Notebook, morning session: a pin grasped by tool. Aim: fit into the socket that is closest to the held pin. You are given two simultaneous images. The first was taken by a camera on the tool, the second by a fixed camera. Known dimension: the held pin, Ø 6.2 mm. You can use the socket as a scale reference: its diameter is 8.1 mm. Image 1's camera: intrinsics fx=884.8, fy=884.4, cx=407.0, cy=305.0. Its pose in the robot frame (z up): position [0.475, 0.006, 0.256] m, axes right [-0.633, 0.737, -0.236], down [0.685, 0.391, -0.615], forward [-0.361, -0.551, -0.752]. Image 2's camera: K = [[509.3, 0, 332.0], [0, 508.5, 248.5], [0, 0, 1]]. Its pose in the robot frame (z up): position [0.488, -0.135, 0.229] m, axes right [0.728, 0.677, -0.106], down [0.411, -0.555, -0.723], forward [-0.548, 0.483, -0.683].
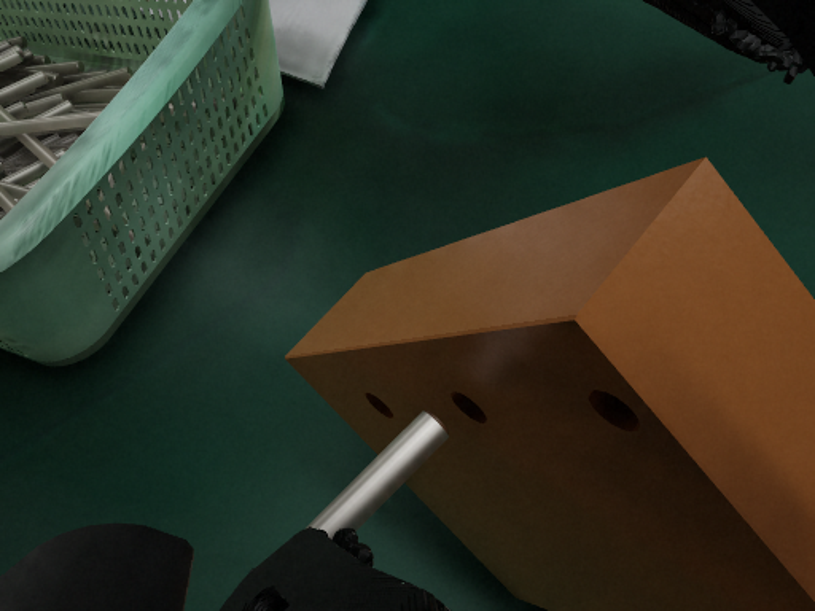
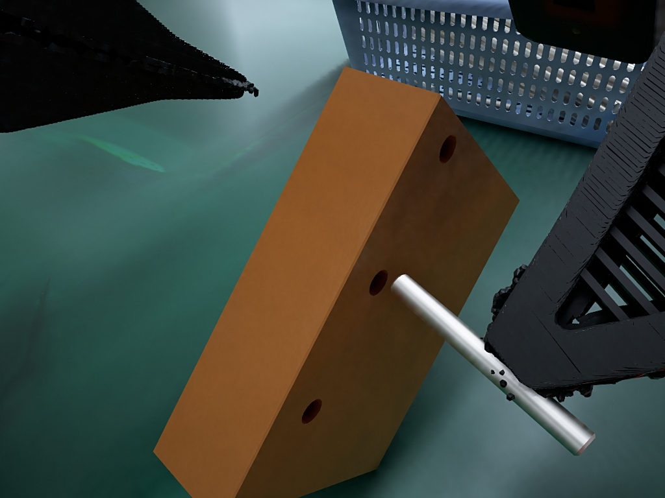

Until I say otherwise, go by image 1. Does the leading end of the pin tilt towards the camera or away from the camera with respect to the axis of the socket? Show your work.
If it were straight, the pin would be seen about 73° from end-on
It's seen about 83° from end-on
Its rear end leans 83 - 73 = 10° away from the camera, so its leading end points towards the camera
Answer: towards
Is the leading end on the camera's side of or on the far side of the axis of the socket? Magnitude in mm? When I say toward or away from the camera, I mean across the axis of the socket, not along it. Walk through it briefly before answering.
Image 1: leading end at x=438, y=421, socket at x=468, y=407
Image 2: leading end at x=397, y=282, socket at x=378, y=282
Let g be the gap along the axis, d the offset away from image 1's camera, and s the offset to the right in image 1
s ≈ -2.4 mm
In image 1 it looks 5.1 mm out along the axis: 0.95 g + 0.32 d = 5.1
In image 2 it looks -2.6 mm across the axis (down is positive): 0.89 d - 0.45 s = -2.6
Solving: g = 6.8 mm, d = -4.1 mm
Answer: camera's side, 4.1 mm
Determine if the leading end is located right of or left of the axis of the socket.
left
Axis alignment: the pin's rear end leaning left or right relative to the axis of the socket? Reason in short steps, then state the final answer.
Leading end at x=438, y=421
20 mm back along its center line: x=352, y=507
If it were straight, that would be at x=360, y=512
The difference has a component of 9.9 px left
At about 6.2 px/mm, that's 9.9 / 6.2 = 1.6 mm
Its rear end leans asin(1.6 / 20) = 5° that way, so its leading end points right
Answer: left
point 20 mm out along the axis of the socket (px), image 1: x=395, y=494
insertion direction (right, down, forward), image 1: [0.63, -0.68, 0.36]
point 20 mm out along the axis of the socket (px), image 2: x=440, y=318
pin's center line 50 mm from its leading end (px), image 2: x=565, y=427
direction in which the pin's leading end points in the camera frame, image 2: [-0.62, -0.57, 0.54]
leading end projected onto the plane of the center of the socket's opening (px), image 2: x=377, y=270
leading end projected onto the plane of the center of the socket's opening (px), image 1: x=462, y=392
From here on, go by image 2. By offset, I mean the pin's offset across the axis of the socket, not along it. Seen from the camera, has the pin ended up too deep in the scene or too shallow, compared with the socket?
Too shallow
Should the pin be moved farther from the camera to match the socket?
Yes
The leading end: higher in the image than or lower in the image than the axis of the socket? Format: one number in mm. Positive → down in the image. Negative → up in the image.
-2.6
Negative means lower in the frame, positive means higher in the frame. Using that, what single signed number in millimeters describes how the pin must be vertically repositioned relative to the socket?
-2.6 mm
